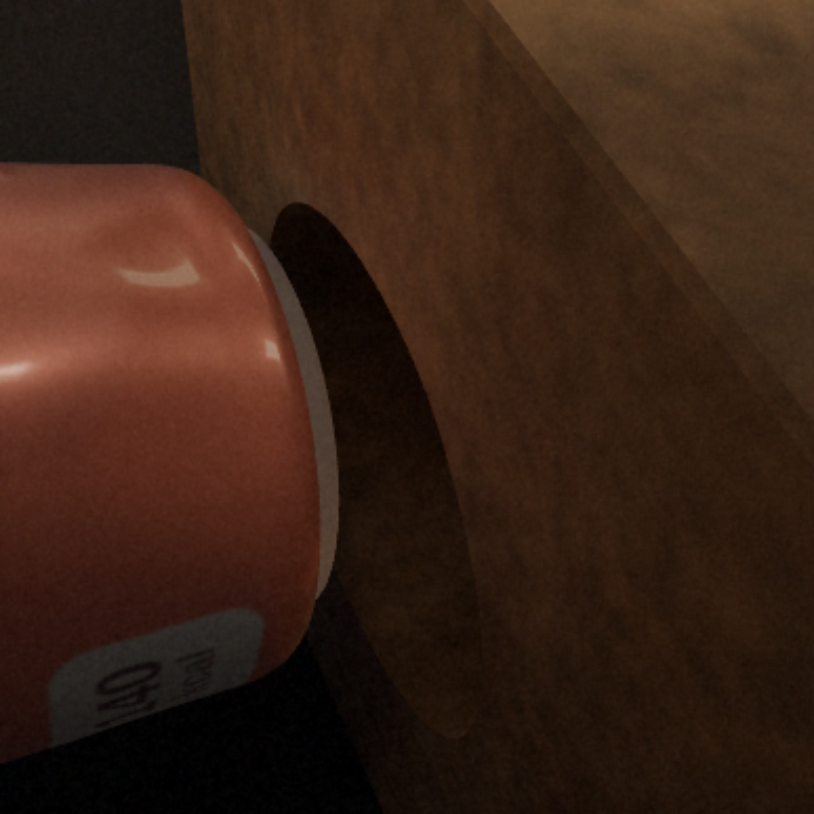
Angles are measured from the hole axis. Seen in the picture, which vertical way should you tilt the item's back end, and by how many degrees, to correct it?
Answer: Down, 5°
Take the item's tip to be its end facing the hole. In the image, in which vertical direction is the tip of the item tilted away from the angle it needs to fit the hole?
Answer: Down
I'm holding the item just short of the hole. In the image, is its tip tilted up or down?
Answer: Down
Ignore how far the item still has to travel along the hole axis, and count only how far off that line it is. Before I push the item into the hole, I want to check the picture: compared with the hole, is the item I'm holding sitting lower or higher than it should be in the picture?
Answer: higher
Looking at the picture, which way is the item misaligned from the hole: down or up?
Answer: Up
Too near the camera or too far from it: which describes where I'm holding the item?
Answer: Too far from it.
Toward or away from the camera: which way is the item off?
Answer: Away from the camera
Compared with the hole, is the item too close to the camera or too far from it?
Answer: Too far
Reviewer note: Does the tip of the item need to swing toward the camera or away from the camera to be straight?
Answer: The tip needs to swing 7° toward the camera.
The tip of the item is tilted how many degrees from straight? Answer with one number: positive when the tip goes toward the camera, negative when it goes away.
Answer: -7°
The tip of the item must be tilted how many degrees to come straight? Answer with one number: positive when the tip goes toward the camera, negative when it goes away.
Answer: +7°
